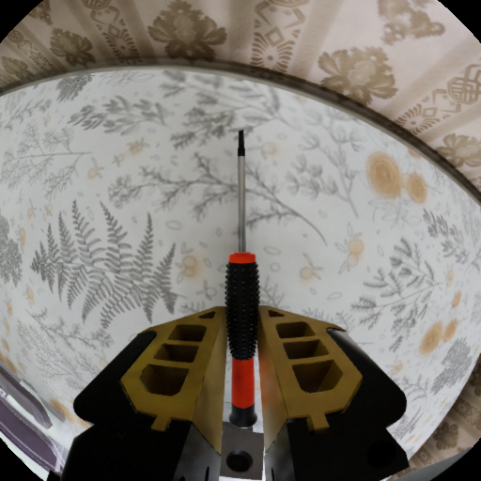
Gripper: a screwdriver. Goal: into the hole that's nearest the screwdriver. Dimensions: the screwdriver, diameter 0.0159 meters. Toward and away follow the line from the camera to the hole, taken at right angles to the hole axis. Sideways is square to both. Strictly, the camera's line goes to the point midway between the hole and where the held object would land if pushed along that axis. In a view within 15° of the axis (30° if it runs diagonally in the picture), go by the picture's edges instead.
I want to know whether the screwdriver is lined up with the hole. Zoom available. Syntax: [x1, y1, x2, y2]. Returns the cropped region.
[140, 311, 310, 481]
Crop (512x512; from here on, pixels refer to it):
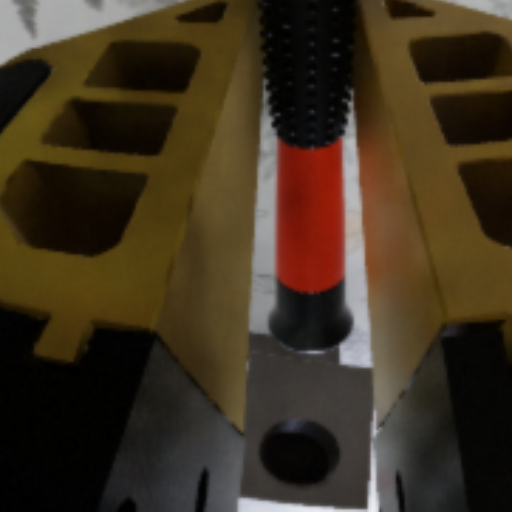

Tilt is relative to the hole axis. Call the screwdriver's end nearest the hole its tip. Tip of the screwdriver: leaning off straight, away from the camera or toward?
Toward

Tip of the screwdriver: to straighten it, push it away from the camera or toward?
Away

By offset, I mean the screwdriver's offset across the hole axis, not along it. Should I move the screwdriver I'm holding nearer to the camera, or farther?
I should move it nearer.

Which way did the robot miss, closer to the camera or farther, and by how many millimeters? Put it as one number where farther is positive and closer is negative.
+13.3 mm

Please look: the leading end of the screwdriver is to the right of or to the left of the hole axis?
Left

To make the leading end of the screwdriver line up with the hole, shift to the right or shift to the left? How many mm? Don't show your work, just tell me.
Right, 11.4 mm

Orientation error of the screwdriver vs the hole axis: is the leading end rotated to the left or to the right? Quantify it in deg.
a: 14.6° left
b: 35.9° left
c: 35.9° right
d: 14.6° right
d

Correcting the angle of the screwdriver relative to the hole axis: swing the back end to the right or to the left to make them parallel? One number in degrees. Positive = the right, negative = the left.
+14.6
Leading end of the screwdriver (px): (310, 325)
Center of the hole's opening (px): (299, 451)
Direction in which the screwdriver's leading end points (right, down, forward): [0.01, 1.00, 0.07]
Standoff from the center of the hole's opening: 36.5 mm
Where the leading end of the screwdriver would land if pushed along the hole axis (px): (280, 387)
